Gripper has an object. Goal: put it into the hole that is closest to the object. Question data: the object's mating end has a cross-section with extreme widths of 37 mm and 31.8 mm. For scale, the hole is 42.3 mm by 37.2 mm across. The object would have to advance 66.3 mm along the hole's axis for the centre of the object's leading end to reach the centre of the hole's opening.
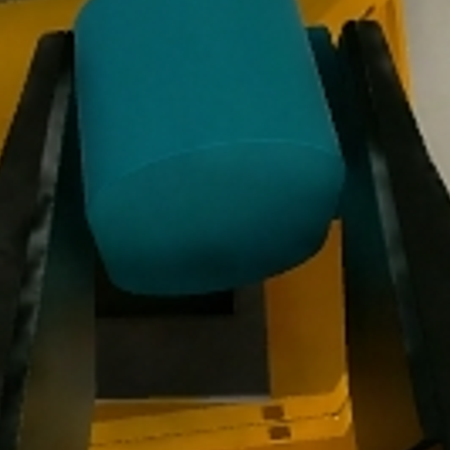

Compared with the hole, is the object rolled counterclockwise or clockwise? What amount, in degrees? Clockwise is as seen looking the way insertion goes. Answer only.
counterclockwise, 9°
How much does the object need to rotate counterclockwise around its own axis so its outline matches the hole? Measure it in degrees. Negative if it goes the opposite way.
-9
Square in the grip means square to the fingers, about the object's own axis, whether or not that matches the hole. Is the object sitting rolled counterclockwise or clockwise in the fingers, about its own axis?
counterclockwise
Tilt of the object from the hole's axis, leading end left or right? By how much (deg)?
left, 1°
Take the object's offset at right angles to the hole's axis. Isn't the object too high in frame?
No
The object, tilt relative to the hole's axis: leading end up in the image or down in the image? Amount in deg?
down, 6°
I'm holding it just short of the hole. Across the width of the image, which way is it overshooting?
To the right.
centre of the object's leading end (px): (205,212)
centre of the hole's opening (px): (157,245)
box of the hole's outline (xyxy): [78, 178, 235, 317]
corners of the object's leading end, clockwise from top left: (158,147), (228,136), (258,285), (180,298)
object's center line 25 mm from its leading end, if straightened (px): (201,173)
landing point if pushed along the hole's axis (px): (212,278)
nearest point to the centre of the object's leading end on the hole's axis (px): (132,170)
